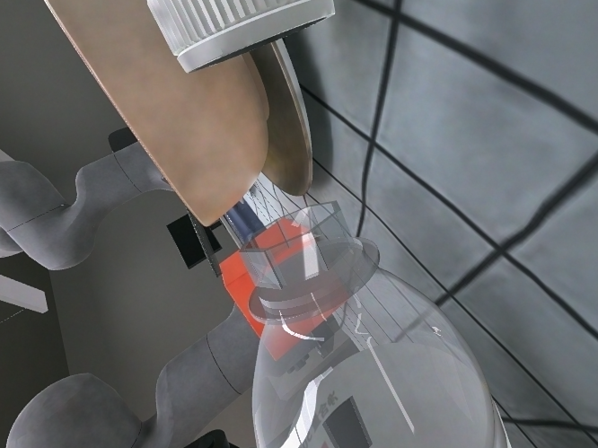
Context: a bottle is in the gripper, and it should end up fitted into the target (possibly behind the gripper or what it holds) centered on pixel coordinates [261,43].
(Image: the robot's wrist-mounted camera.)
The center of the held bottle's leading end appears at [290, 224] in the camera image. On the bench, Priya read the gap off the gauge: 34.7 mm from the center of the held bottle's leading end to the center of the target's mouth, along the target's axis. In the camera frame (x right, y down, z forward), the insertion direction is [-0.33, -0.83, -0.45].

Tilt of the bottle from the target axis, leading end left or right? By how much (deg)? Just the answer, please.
1.2° right

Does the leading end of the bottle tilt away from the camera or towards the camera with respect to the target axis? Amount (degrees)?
16.0° away

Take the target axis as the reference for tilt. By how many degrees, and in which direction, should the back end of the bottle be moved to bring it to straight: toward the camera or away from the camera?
16.0°, away from the camera

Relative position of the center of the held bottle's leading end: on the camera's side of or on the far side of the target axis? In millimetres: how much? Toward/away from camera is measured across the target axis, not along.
5.2 mm to the camera's side

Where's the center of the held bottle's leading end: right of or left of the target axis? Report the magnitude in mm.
9.7 mm left

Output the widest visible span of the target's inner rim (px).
141

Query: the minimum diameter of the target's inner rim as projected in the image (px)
6

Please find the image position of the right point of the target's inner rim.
[325, 18]

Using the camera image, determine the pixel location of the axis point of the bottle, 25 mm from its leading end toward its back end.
[333, 318]

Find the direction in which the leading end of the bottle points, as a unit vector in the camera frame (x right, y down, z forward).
[-0.37, -0.91, -0.19]

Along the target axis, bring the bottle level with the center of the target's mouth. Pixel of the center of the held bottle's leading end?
[209, 63]

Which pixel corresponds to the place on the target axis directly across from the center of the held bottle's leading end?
[325, 196]
